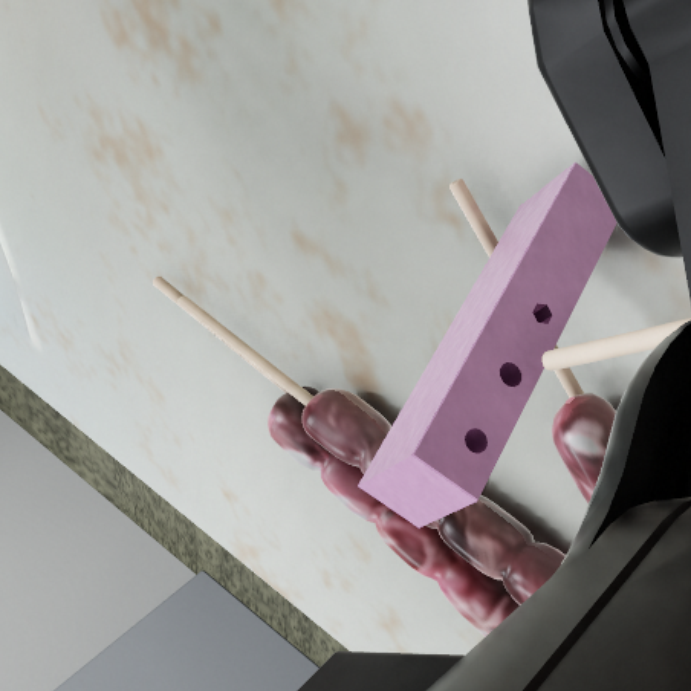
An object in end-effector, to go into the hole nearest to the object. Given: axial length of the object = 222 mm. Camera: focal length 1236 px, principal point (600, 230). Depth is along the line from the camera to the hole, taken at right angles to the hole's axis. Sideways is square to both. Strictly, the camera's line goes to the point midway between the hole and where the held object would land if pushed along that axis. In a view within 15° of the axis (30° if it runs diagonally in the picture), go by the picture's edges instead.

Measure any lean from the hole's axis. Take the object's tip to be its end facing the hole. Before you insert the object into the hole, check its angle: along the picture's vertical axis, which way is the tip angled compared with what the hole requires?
Up
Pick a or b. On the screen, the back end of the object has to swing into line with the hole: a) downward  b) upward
b
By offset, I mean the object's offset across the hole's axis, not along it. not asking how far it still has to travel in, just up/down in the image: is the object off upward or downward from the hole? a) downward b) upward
a
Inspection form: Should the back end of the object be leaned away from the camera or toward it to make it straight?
The back end should be leaned 2° toward the camera.
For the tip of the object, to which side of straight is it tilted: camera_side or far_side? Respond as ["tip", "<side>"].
["tip", "camera_side"]
